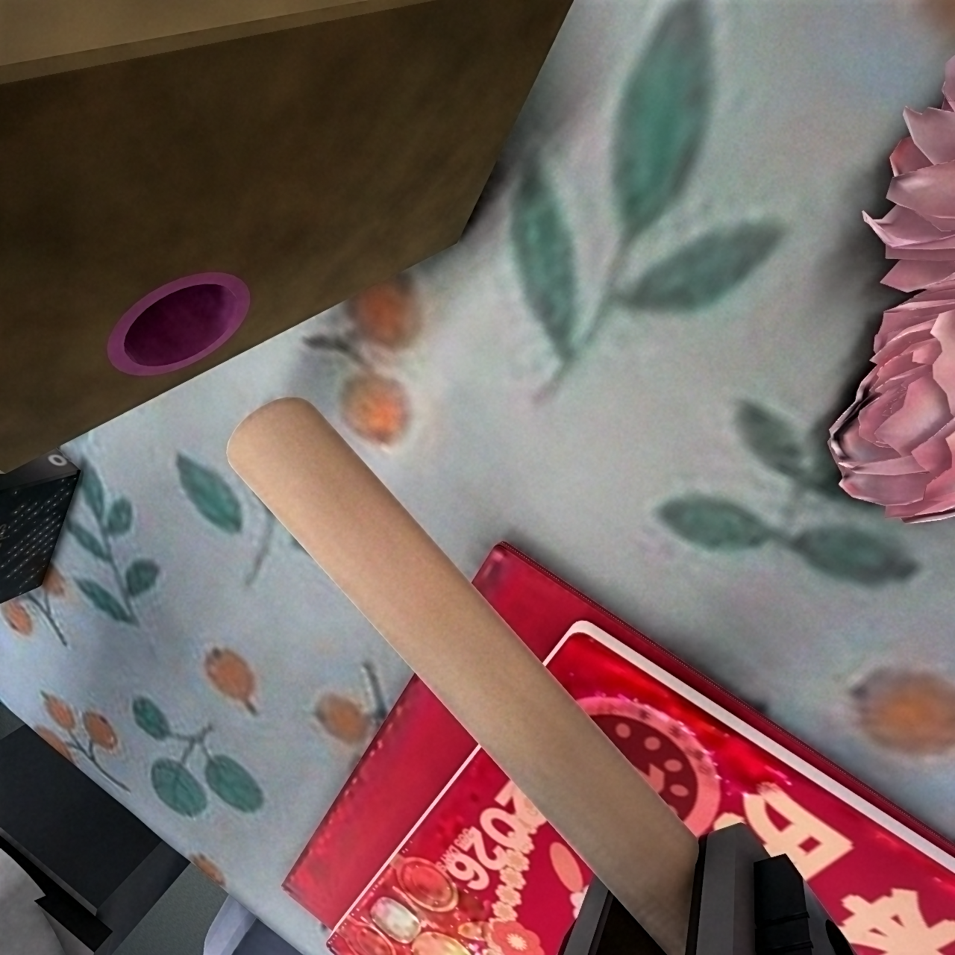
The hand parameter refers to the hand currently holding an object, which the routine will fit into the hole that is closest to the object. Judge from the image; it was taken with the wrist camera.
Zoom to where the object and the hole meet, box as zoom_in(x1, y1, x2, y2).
zoom_in(0, 210, 510, 720)
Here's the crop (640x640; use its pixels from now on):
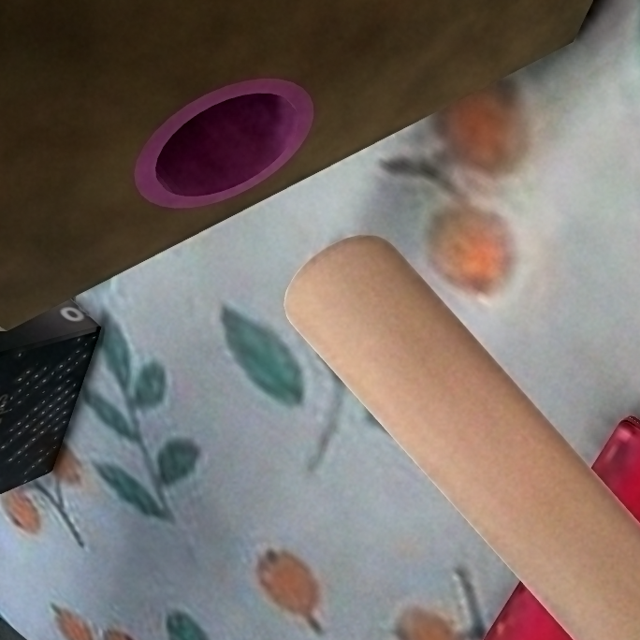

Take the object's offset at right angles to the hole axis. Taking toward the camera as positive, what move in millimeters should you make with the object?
-4.4 mm

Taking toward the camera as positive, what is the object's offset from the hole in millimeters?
4.4 mm
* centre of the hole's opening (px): [231, 147]
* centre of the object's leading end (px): [321, 258]
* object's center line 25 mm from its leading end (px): [455, 409]
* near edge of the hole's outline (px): [202, 111]
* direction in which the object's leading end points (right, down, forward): [-0.66, -0.75, -0.02]
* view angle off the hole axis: 61 deg
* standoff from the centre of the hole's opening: 19.9 mm
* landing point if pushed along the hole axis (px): [217, 132]
